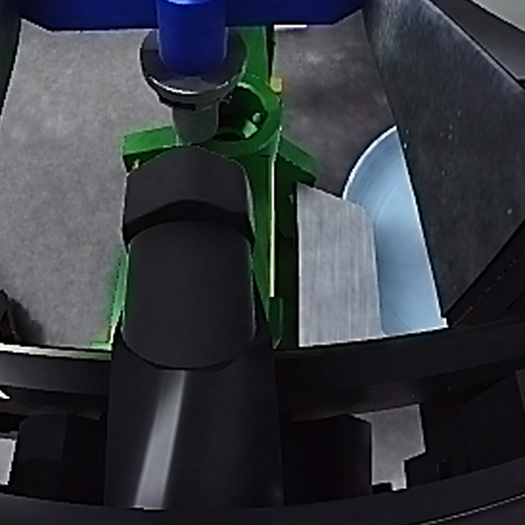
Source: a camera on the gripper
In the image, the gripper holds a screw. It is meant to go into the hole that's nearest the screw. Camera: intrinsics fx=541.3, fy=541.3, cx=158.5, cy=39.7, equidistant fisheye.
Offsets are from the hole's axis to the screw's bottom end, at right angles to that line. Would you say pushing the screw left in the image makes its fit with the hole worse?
Yes

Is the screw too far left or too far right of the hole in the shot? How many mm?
Left, 8.9 mm

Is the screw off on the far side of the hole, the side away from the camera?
No

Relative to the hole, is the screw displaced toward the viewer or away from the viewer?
Toward the viewer

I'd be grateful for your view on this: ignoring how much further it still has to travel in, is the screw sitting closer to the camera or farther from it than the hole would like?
closer
